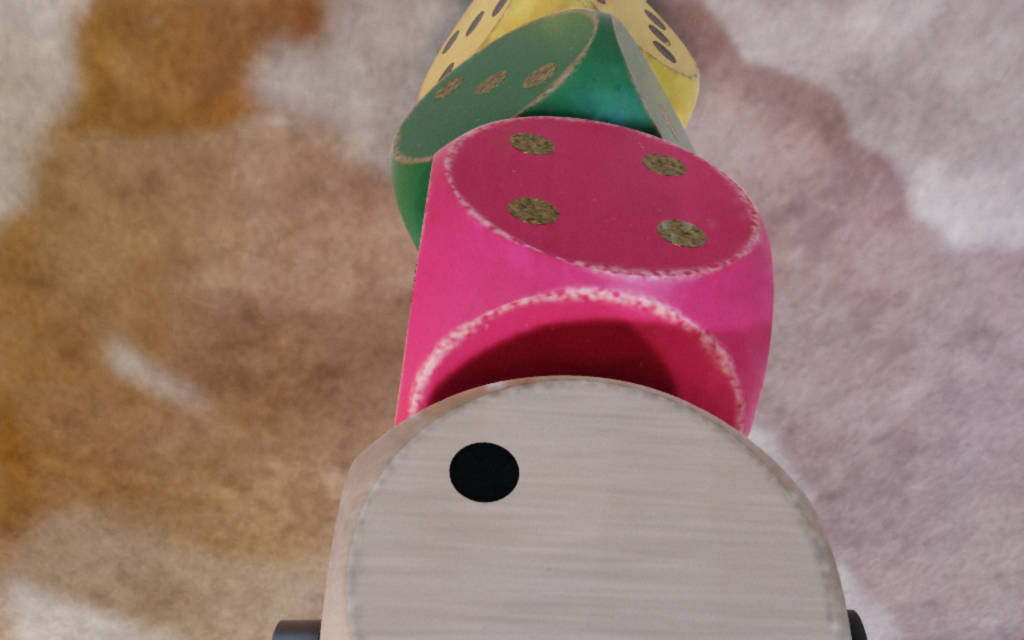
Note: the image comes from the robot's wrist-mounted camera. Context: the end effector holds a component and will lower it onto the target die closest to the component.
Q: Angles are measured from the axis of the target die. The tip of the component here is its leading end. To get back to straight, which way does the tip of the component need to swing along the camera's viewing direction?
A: Away from the camera
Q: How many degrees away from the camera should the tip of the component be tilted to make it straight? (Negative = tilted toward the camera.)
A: 13°
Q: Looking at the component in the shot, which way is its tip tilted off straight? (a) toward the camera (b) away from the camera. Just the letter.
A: a
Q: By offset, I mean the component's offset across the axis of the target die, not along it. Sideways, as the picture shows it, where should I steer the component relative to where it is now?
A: Further right
